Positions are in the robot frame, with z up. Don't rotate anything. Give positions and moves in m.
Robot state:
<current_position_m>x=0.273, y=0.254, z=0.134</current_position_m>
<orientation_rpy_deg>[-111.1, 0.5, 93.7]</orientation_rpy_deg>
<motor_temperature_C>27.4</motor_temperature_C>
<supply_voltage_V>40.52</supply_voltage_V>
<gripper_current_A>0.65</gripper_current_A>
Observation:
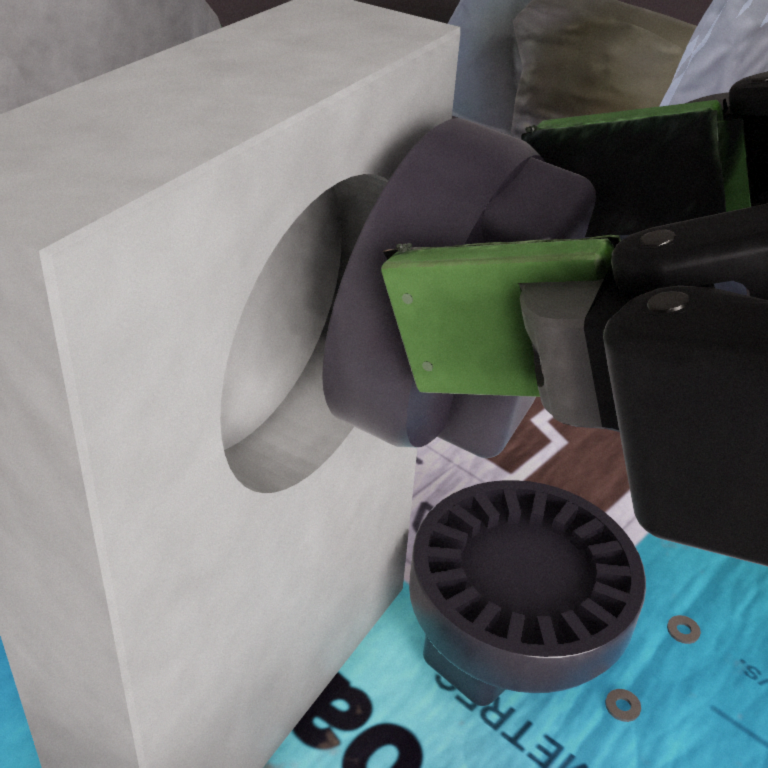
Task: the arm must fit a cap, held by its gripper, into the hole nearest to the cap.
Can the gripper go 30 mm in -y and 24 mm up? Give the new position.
x=0.273, y=0.224, z=0.158
